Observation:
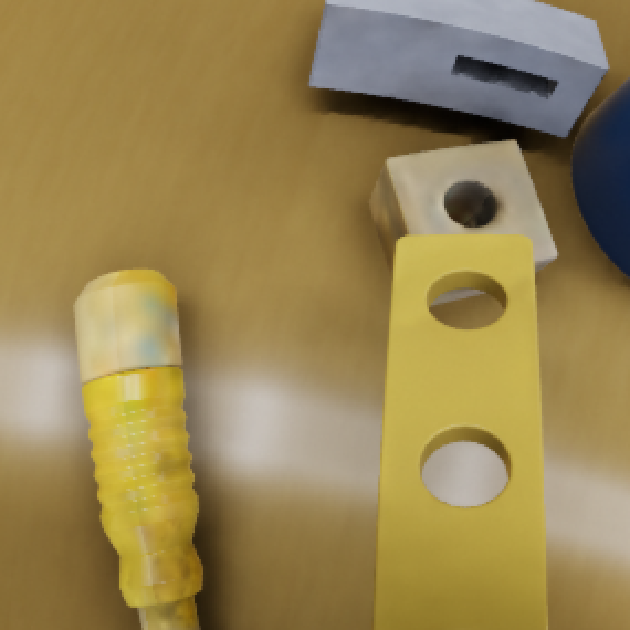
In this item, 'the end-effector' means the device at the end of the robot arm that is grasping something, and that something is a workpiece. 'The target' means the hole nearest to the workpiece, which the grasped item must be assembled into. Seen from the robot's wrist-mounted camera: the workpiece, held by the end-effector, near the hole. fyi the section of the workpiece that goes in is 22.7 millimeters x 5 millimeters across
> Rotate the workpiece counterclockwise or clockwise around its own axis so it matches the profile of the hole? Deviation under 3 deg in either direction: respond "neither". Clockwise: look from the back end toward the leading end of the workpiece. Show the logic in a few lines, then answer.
Across its leading end, its midline runs from [400, 240] to [530, 243]
Matched to the hole, that would run from [402, 228] to [526, 255]
So it's rolled about 16° counterclockwise
So: clockwise

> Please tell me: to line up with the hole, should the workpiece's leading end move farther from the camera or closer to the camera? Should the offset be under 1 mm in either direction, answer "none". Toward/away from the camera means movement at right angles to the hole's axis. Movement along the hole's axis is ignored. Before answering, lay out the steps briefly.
Leading end at [465, 241], hole at [505, 76]
Gap along the axis ≈ 61.1 mm
Pushed straight in, it lands at [464, 63]
Its miss has a component of 14.1 px closer to the camera
Scale that way ≈ 3.36 px/mm
Offset = 14.1 / 3.36 = 4.2 mm
So: farther

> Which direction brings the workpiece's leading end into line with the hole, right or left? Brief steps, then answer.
Leading end at [465, 241], hole at [505, 76]
Gap along the axis ≈ 61.1 mm
Pushed straight in, it lands at [464, 63]
Its miss has a component of 40.3 px left
Scale that way ≈ 4.55 px/mm
Offset = 40.3 / 4.55 = 8.9 mm
So: right

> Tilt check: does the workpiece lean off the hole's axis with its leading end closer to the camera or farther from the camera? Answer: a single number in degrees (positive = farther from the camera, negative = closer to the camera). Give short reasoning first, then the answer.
If it were straight, the workpiece would be seen about 46° from end-on
It's seen about 45° from end-on
Its back end leans 46 - 45 = 1° closer to the camera, so its leading end points farther from the camera
So: +1

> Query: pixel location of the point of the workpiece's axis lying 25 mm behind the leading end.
[463, 354]

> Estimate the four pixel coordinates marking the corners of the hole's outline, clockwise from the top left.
[457, 54], [559, 81], [549, 99], [450, 74]

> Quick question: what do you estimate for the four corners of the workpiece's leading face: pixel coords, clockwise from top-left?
[399, 231], [531, 233], [528, 253], [401, 250]

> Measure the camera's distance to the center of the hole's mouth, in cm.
17.4 cm

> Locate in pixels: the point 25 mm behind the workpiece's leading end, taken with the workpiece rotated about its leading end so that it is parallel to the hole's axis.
[466, 355]

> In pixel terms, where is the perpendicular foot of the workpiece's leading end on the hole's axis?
[517, 255]
